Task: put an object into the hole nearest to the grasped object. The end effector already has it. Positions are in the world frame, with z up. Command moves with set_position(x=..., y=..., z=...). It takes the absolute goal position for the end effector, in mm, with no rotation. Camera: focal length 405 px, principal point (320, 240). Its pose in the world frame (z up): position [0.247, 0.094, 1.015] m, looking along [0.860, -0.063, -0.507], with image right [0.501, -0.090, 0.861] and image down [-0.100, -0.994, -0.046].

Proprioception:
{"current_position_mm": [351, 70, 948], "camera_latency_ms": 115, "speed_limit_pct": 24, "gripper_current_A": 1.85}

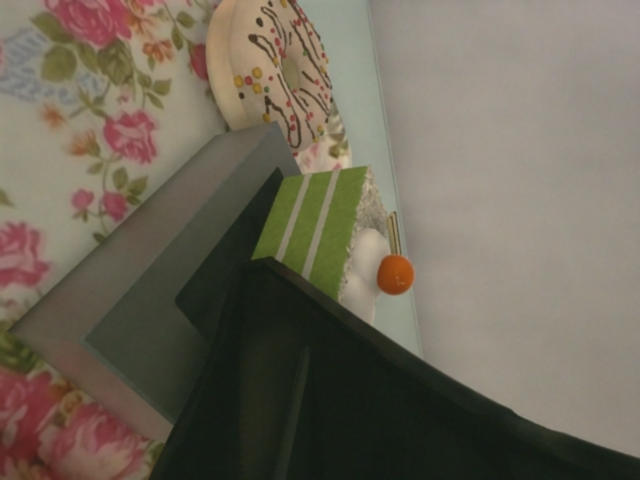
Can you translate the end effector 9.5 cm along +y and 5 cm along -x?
set_position(x=301, y=165, z=948)
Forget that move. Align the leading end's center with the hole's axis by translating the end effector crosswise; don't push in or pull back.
set_position(x=350, y=75, z=948)
